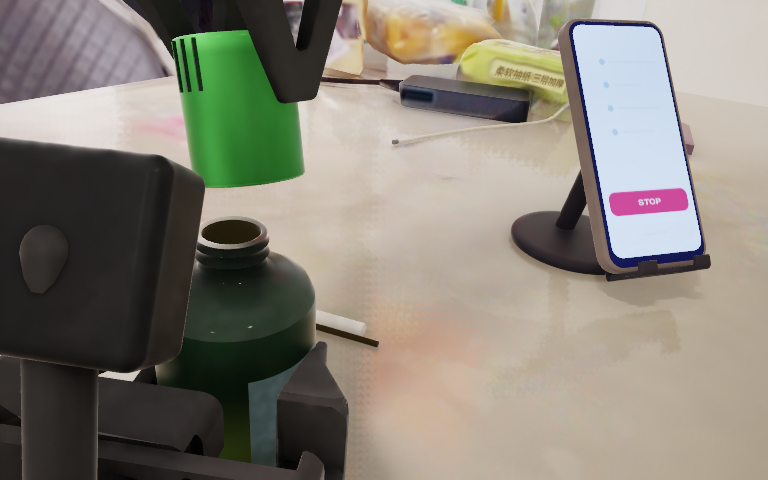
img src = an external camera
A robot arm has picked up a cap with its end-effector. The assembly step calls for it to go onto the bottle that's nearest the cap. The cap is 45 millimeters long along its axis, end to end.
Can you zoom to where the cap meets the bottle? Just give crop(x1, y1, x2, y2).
crop(60, 0, 360, 300)
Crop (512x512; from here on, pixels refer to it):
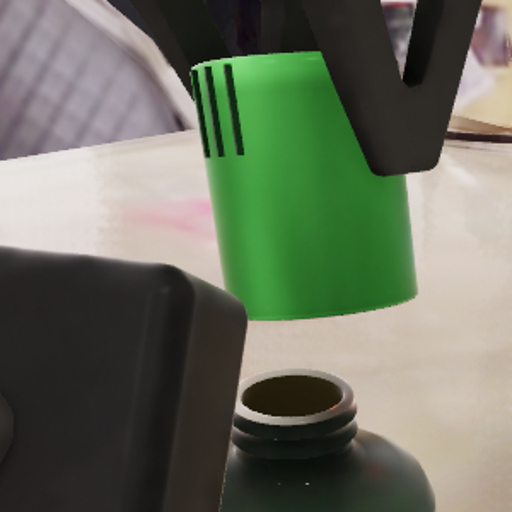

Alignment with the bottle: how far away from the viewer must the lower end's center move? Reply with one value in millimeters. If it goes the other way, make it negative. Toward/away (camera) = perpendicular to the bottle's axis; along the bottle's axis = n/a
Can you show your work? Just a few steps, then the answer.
Lower end at x=325, y=303, bottle at x=292, y=392
Gap along the axis ≈ 21.1 mm
Pushed straight on, it lands at x=328, y=400
Its miss has a component of 9.0 px toward the viewer
Scale that way ≈ 2.17 px/mm
Offset = 9.0 / 2.17 = 4.1 mm
So: +4.1

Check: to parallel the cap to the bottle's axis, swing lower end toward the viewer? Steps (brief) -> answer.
If it were straight, the cap would be seen about 68° from end-on
It's seen about 82° from end-on
Its tail end leans 82 - 68 = 14° away from the viewer, so its lower end points toward the viewer
So: No

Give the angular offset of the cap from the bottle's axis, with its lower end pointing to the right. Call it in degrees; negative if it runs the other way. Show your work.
Lower end at x=325, y=303
30 mm back along its center line: x=304, y=146
If it were straight, that would be at x=320, y=150
The difference has a component of 15.2 px to the left
At about 5.54 px/mm, that's 15.2 / 5.54 = 2.7 mm
Its tail end leans asin(2.7 / 30) = 5° that way, so its lower end points to the right
So: +5

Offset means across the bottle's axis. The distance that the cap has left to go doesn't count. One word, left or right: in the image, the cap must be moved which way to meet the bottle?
left

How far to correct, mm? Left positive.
7.1 mm

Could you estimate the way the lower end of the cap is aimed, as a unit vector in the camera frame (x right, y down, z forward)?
[0.07, 0.96, 0.26]
